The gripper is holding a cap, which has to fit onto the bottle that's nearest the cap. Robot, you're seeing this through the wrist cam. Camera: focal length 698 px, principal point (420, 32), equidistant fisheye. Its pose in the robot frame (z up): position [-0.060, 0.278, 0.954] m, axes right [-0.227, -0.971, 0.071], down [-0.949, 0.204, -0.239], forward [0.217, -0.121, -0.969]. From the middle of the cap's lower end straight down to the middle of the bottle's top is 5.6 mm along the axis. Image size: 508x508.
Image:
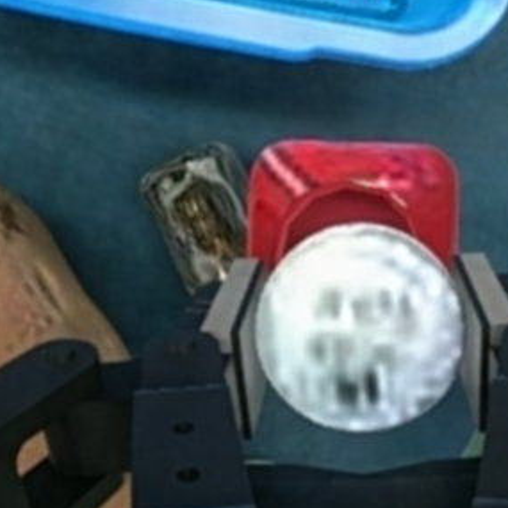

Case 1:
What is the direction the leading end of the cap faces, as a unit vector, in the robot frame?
[0.02, 0.00, -1.00]

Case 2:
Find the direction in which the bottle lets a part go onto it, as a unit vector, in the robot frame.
[0.00, 0.00, -1.00]

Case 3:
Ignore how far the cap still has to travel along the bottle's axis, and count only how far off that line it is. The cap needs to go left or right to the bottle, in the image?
Left

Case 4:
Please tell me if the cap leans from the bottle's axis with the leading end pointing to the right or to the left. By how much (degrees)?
0°

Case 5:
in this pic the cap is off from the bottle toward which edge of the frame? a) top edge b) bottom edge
b

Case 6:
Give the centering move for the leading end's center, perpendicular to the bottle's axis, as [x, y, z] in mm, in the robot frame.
[12.4, 0.0, 0.0]

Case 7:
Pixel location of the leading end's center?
(361, 318)

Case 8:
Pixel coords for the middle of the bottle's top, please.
(348, 259)

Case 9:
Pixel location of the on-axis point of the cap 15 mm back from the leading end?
(360, 333)

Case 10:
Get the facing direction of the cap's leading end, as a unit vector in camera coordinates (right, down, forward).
[-0.07, 0.22, 0.97]

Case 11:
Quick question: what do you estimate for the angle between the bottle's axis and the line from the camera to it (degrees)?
5°

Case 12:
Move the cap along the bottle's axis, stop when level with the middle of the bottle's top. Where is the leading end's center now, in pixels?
(361, 314)

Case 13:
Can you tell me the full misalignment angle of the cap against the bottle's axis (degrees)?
1°
